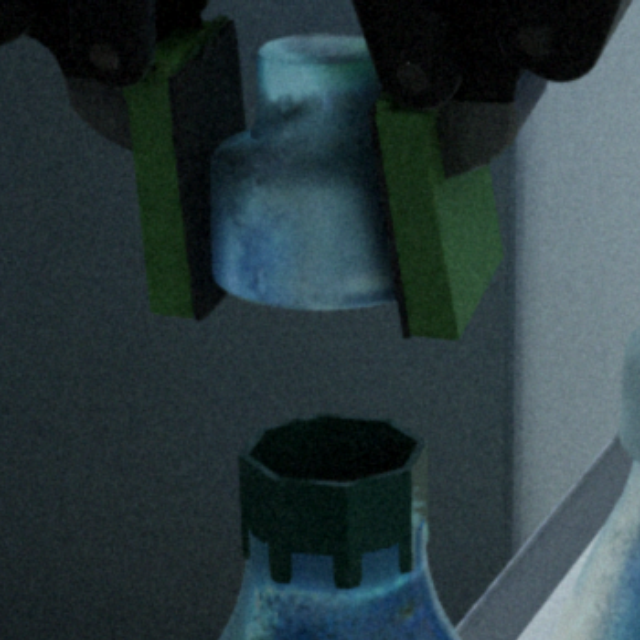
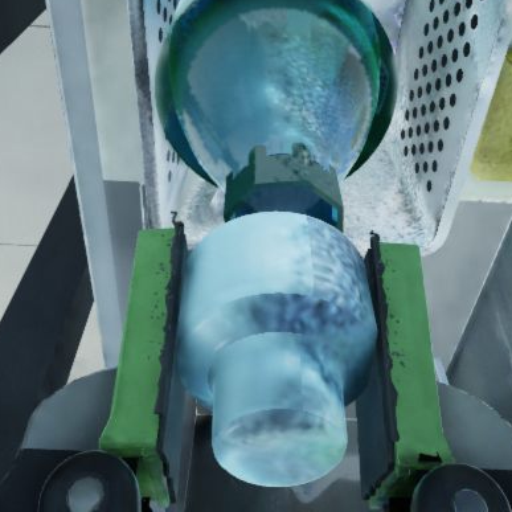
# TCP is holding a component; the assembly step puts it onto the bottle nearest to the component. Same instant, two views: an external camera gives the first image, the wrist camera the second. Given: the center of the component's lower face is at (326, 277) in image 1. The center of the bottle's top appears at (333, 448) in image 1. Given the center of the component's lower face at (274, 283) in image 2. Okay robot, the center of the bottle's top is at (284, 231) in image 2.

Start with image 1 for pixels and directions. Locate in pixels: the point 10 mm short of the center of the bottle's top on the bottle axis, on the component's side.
(332, 388)

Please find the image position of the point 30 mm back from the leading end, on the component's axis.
(322, 84)

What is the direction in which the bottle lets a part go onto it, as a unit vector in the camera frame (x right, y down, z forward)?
[0.00, 0.92, 0.39]

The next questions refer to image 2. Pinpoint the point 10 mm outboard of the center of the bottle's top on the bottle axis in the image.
(286, 259)

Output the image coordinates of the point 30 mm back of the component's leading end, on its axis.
(278, 419)

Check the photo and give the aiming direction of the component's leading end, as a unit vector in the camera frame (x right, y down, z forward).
[-0.01, -0.61, 0.79]

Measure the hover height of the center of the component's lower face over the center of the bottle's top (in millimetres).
25.3 mm

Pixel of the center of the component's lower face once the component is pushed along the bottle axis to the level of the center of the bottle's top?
(271, 207)

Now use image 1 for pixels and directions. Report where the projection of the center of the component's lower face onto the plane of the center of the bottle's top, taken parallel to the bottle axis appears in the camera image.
(329, 429)

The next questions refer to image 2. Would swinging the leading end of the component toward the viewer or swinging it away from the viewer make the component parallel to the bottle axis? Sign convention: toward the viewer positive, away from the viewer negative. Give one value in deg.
1

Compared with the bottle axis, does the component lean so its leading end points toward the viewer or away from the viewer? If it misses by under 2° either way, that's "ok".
ok

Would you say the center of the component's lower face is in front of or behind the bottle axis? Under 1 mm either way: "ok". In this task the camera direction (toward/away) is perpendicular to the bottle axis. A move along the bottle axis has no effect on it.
in front

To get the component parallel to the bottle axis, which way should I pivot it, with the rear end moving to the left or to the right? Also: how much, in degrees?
0°

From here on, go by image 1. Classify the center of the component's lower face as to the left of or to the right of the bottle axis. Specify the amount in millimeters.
left, 0.6 mm
